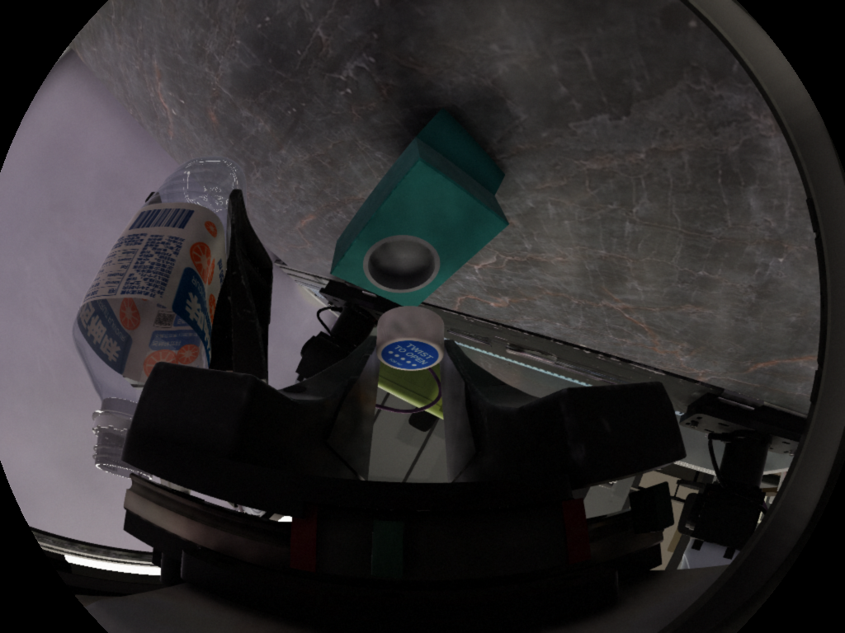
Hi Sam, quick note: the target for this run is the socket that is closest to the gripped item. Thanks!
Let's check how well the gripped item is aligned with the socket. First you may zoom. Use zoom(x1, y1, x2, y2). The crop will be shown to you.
zoom(330, 240, 500, 410)
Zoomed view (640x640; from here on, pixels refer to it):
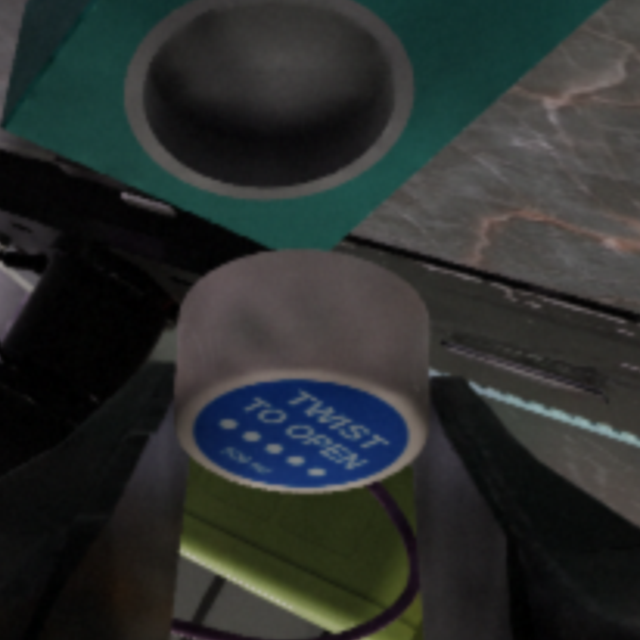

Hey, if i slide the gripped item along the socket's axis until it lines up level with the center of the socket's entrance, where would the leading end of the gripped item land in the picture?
[293, 157]

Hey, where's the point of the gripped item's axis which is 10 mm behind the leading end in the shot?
[302, 396]

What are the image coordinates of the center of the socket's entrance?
[269, 99]

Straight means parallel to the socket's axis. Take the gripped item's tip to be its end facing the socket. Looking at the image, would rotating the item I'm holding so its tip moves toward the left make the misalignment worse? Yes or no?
No

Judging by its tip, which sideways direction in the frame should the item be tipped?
Left

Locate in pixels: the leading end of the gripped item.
[304, 327]

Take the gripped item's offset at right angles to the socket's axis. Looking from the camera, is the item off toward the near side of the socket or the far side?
Far side

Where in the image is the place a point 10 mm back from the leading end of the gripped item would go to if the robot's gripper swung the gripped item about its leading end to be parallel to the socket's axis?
[308, 394]

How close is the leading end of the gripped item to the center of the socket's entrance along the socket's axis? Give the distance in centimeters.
3.0 cm

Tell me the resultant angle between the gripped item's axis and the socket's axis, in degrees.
5
